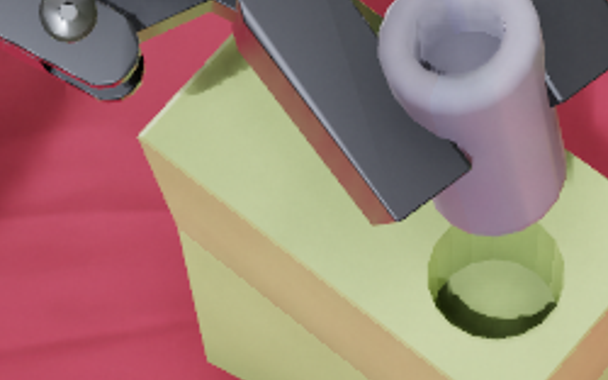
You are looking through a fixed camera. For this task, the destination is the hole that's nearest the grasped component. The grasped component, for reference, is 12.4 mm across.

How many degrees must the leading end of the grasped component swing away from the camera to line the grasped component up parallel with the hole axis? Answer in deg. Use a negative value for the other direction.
2
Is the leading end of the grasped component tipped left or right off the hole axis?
Right
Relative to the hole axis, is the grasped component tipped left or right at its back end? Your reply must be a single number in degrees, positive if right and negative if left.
-8
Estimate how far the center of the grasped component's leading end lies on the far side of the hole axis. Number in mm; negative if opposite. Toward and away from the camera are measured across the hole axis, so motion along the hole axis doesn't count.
3.0
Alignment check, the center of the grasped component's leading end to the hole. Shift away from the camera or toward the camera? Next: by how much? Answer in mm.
Toward, 3.0 mm
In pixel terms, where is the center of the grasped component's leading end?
[497, 176]
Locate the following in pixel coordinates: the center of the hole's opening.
[495, 274]
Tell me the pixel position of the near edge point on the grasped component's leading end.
[495, 240]
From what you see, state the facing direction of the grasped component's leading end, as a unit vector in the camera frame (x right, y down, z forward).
[0.24, 0.29, 0.93]
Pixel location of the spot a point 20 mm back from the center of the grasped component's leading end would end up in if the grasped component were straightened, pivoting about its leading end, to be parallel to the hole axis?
[499, 70]
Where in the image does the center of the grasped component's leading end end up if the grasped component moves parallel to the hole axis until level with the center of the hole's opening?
[495, 245]
